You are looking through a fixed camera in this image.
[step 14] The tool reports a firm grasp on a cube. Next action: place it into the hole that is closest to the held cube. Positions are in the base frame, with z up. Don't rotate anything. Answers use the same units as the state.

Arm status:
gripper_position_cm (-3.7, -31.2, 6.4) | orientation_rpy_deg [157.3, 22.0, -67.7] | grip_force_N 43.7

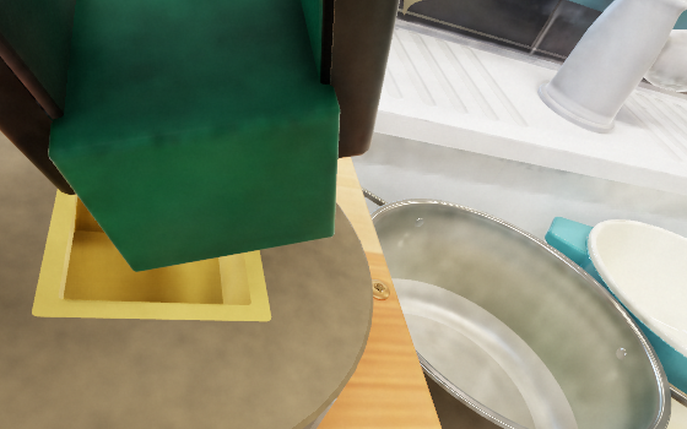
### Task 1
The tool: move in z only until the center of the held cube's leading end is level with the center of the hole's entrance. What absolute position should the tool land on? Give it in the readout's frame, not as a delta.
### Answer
(-3.7, -31.2, 4.1)
